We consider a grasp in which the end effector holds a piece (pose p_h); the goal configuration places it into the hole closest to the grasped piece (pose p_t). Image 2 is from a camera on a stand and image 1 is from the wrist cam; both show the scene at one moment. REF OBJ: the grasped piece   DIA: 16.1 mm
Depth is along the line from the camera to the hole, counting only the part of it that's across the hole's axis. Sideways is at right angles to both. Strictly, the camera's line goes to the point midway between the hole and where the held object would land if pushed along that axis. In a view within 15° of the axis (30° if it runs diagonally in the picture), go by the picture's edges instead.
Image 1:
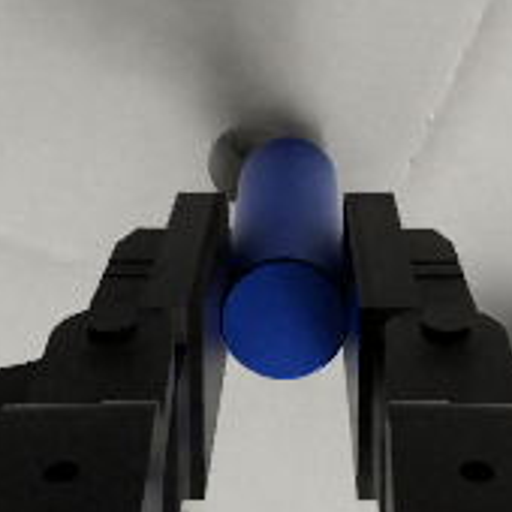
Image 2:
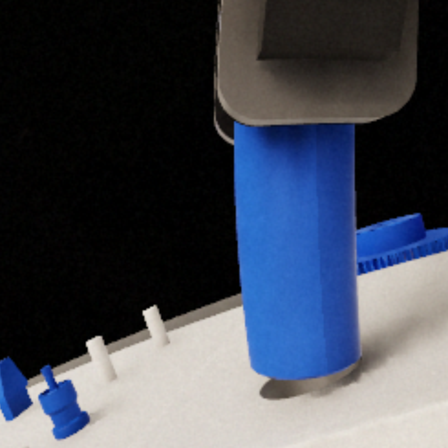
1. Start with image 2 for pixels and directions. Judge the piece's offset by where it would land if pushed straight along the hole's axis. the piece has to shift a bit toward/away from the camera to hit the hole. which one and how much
away, 5.6 mm
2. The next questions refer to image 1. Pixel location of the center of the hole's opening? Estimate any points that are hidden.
(257, 167)
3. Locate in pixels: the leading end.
(288, 182)
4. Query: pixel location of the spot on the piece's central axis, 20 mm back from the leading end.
(286, 229)
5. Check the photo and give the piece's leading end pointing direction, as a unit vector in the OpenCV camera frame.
[-0.01, -0.16, 0.99]
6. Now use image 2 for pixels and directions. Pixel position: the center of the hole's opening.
(310, 372)
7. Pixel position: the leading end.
(305, 360)
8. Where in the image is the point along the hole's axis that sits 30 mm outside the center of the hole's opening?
(249, 181)
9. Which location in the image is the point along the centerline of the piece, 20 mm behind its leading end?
(295, 217)
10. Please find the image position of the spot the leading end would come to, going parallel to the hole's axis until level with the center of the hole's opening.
(314, 383)
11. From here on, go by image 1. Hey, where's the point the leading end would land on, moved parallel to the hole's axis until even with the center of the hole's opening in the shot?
(290, 171)
